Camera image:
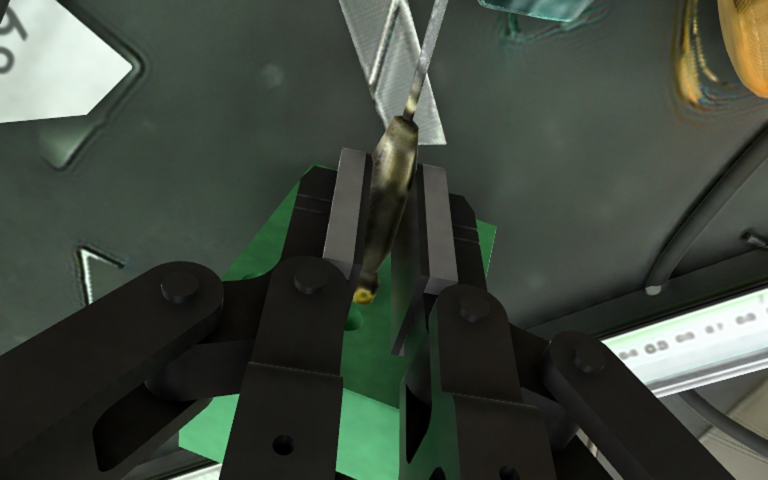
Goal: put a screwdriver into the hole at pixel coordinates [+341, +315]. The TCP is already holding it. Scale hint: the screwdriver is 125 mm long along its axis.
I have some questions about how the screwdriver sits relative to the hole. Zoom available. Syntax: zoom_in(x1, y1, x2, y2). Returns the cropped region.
zoom_in(290, 190, 470, 370)
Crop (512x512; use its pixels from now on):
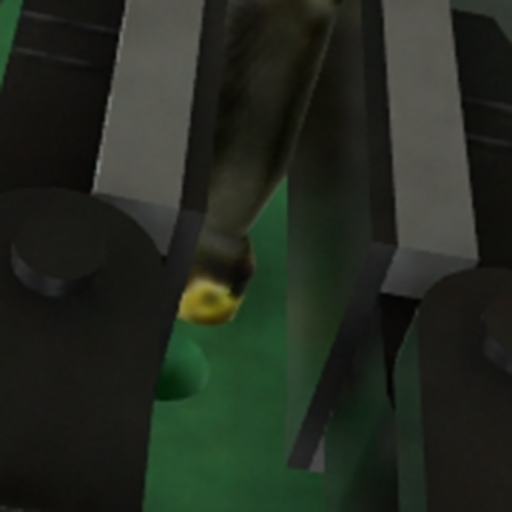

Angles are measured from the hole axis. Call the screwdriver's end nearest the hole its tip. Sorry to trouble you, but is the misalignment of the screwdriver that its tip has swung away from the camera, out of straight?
Yes

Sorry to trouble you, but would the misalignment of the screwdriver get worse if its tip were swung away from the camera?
Yes

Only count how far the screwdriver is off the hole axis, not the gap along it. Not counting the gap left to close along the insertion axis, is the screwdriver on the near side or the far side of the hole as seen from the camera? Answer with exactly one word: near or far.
far

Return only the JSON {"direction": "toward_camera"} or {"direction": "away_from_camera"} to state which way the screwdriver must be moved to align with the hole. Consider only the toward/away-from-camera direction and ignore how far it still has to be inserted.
{"direction": "toward_camera"}

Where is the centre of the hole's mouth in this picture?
[147, 358]

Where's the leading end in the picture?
[189, 299]

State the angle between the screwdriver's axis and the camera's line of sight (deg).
45

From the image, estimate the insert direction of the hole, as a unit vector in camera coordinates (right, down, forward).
[-0.22, 0.76, 0.61]

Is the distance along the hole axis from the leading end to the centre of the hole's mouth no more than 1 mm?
Yes

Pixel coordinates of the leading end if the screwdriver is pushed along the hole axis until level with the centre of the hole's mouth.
[188, 303]

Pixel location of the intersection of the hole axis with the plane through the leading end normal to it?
[148, 354]

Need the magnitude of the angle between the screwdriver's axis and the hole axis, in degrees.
2
